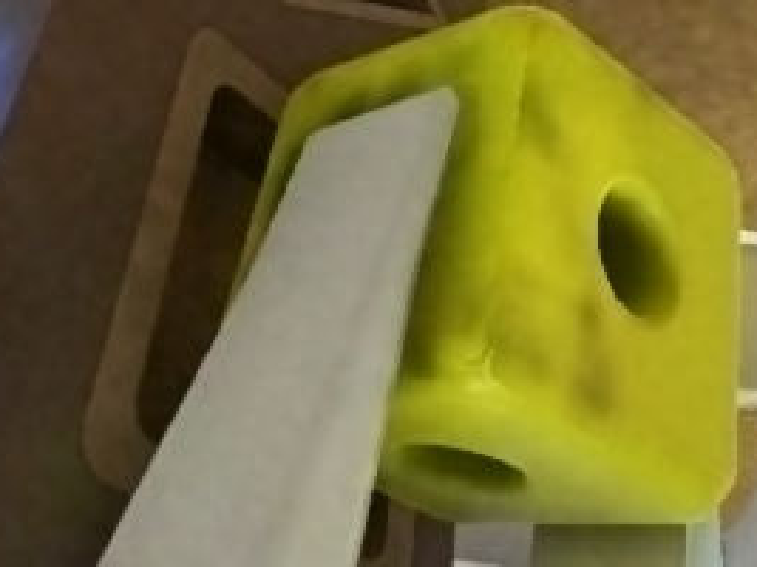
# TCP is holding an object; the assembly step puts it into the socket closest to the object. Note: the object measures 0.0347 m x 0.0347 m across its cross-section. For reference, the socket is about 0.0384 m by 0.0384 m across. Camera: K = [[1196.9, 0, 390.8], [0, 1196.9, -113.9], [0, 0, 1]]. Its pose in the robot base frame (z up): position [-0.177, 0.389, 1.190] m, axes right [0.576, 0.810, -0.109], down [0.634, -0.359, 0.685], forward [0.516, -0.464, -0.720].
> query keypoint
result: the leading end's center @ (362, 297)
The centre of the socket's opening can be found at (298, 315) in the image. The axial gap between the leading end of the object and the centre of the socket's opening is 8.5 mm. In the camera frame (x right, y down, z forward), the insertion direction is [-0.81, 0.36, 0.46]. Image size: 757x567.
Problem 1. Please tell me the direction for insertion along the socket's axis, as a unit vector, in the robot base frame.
[0.00, -1.00, 0.00]
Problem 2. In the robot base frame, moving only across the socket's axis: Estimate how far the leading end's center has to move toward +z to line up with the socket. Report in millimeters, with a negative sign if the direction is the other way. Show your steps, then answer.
Move toward the bottom of the picture ≈ 0.2 mm, along [0.56, 0.00, 0.83]
Move further from the camera ≈ -0.3 mm, along [0.83, 0.00, -0.56]
z: 0.2 × 0.83 + -0.3 × -0.56 = 0.3 mm
=> +0.3
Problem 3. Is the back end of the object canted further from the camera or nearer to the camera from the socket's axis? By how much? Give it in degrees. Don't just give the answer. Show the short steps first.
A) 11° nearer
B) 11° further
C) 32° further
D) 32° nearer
If it were straight, the object would be seen about 55° from end-on
It's seen about 44° from end-on
Its back end leans 55 - 44 = 11° nearer to the camera, so its leading end points further from the camera
=> A
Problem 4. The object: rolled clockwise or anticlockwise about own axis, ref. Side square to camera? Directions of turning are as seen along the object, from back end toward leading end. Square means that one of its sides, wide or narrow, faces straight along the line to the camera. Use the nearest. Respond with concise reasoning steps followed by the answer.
Across its leading end, its midline runs from (324, 470) to (394, 150)
Square to the camera, that would run from (388, 475) to (338, 133)
So it's rolled about 29° clockwise
=> clockwise
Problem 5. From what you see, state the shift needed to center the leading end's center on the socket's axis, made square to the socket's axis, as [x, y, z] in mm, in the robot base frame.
[-0.1, 0.0, 0.3]
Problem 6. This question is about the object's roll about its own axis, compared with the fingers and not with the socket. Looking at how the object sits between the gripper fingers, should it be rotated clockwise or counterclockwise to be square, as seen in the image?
Clockwise
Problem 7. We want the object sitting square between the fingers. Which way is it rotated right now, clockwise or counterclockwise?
Right now it's rotated counterclockwise, by 2°.
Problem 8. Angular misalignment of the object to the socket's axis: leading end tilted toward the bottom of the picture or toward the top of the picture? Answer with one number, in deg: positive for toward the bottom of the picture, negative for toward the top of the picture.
-3
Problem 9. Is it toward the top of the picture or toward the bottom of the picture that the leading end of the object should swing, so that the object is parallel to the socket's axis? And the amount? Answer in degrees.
3° down
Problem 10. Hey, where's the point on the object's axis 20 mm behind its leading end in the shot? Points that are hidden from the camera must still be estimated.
(509, 271)
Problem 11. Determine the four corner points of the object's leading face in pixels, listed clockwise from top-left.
(284, 77), (491, 215), (443, 526), (188, 407)
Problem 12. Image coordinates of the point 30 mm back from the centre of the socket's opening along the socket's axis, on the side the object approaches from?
(541, 254)
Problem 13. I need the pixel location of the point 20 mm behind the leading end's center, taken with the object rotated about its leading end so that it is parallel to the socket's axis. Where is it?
(528, 255)
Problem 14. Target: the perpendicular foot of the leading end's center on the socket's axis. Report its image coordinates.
(361, 299)
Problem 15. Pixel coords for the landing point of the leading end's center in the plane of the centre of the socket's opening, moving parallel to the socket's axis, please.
(299, 312)
